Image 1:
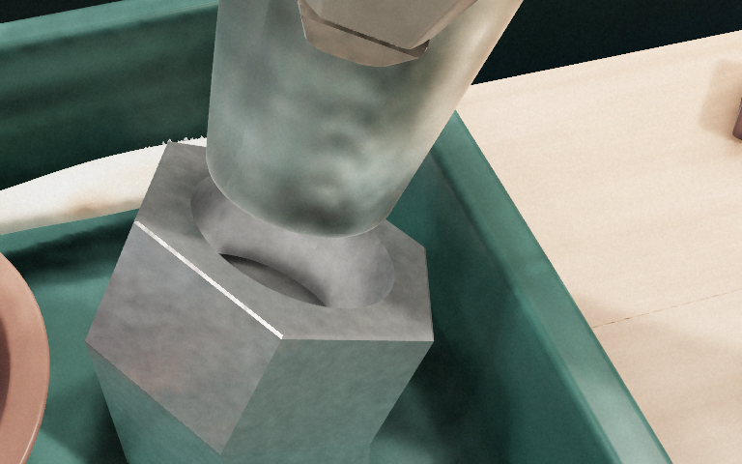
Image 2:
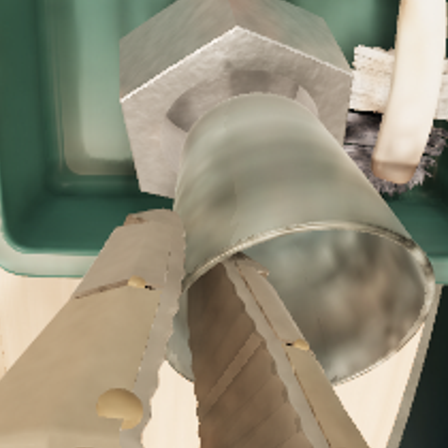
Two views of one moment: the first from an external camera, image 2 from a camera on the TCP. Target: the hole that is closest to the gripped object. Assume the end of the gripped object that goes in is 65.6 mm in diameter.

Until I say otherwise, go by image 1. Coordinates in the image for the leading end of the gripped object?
(299, 182)

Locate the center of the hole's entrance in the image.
(296, 235)

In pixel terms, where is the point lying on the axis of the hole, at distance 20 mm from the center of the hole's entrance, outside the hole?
(323, 180)

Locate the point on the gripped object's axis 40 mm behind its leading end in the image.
(340, 59)

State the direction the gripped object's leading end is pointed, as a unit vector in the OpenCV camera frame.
[-0.31, 0.78, 0.53]

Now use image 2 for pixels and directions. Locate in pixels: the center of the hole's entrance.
(241, 135)

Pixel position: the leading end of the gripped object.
(253, 153)

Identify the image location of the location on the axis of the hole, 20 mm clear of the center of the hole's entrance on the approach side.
(249, 171)

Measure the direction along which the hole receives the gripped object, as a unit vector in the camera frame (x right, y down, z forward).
[-0.08, -0.81, 0.58]

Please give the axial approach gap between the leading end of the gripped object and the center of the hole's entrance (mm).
17 mm

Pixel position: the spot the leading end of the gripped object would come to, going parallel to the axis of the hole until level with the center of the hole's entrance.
(246, 123)

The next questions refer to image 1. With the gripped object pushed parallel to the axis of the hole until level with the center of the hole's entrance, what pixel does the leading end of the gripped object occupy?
(275, 229)

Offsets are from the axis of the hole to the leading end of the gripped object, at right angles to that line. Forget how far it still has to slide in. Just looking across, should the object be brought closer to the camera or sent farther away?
farther away

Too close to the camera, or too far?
Too close.

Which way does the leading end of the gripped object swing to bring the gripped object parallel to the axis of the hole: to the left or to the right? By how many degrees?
Left, 6°

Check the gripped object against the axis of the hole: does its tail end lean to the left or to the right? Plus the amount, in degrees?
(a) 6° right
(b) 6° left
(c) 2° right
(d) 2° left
b

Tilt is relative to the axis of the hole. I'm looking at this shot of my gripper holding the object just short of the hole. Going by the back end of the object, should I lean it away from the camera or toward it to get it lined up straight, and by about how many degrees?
Away from the camera, 5°

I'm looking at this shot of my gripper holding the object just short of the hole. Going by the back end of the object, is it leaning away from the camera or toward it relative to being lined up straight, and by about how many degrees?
Toward the camera, 5°
